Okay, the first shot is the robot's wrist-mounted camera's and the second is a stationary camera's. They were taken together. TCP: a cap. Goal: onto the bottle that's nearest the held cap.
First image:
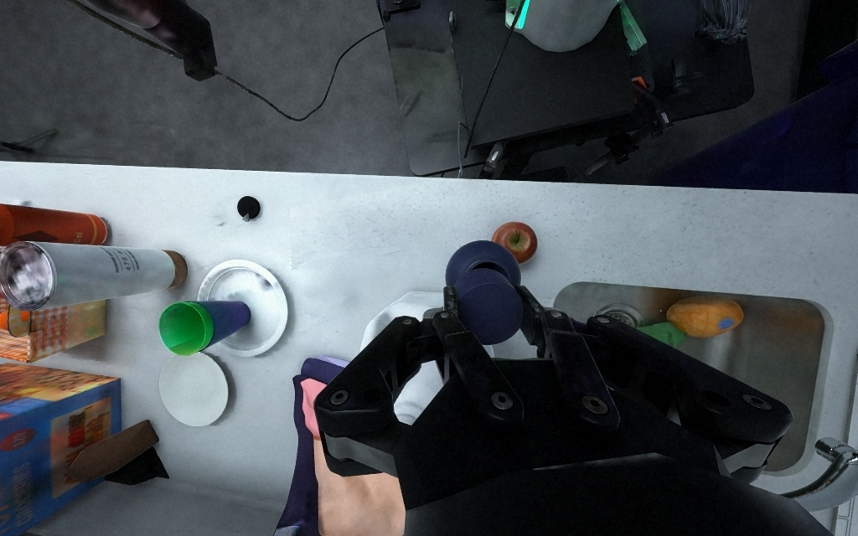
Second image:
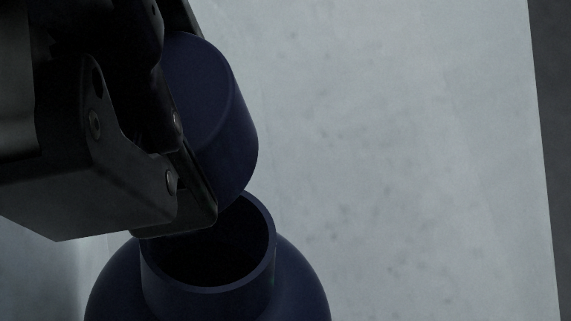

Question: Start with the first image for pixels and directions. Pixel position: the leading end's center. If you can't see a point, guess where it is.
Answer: (481, 296)

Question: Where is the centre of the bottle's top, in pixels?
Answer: (487, 282)

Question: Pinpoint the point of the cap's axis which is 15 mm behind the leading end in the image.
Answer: (485, 306)

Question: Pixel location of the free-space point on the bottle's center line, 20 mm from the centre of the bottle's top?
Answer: (491, 285)

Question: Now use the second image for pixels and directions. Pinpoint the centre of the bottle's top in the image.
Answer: (207, 235)

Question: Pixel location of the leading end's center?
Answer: (178, 159)

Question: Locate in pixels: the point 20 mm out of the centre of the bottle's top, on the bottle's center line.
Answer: (207, 190)

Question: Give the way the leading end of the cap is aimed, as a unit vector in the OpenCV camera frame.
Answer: [0.21, 0.53, 0.82]

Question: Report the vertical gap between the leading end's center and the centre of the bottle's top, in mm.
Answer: 24.0

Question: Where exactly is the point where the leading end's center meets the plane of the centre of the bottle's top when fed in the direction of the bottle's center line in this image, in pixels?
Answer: (180, 214)

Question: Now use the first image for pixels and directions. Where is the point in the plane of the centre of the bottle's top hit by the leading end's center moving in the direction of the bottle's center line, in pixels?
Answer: (478, 291)

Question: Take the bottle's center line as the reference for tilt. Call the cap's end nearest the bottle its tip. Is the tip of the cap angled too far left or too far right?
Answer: Too far left

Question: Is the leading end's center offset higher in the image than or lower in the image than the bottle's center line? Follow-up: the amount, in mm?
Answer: 7.3 mm lower

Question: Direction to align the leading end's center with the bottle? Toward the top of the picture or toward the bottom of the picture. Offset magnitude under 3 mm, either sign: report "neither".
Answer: up

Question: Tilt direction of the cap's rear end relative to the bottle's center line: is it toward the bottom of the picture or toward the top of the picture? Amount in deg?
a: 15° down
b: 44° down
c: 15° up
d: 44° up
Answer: a

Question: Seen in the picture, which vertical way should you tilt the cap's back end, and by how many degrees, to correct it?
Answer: Up, 15°

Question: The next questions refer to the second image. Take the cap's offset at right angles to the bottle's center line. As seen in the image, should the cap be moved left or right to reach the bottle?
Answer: Right

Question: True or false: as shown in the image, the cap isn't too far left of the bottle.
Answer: False
